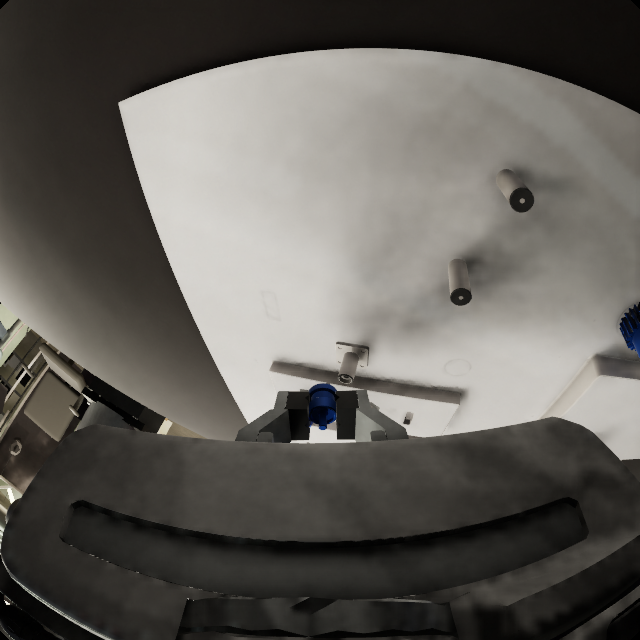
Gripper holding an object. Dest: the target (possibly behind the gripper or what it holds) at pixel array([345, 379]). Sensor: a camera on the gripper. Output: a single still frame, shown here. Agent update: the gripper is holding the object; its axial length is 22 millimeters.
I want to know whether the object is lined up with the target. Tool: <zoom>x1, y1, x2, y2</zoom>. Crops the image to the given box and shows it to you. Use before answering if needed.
<zoom>270, 340, 370, 440</zoom>
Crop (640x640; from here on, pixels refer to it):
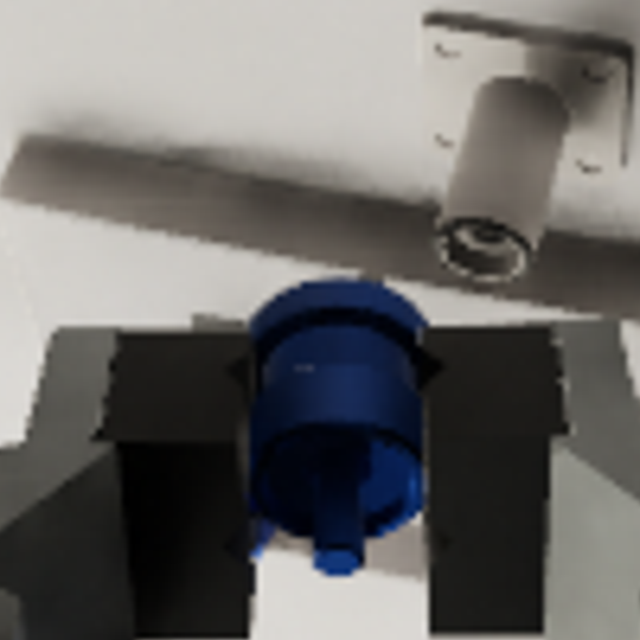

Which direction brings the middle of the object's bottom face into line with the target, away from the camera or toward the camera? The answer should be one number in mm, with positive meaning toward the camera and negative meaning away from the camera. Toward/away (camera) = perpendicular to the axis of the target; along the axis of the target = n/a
1

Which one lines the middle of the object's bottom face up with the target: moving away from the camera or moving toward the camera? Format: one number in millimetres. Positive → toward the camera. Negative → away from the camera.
1

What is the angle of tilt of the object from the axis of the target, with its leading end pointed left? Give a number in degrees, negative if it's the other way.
12.7

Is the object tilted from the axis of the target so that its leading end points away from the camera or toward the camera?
Away

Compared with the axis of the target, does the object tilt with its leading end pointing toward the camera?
No
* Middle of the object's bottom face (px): [338, 342]
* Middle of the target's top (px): [481, 254]
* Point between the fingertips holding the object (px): [339, 392]
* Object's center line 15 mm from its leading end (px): [338, 487]
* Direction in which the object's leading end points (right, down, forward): [0.01, -0.51, 0.86]
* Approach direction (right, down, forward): [0.27, -0.69, 0.67]
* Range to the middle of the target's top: 15.6 cm
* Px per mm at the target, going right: 12.6
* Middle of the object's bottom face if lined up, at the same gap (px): [450, 367]
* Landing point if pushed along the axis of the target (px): [374, 232]
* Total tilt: 21.2°
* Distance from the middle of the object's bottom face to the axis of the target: 9 mm
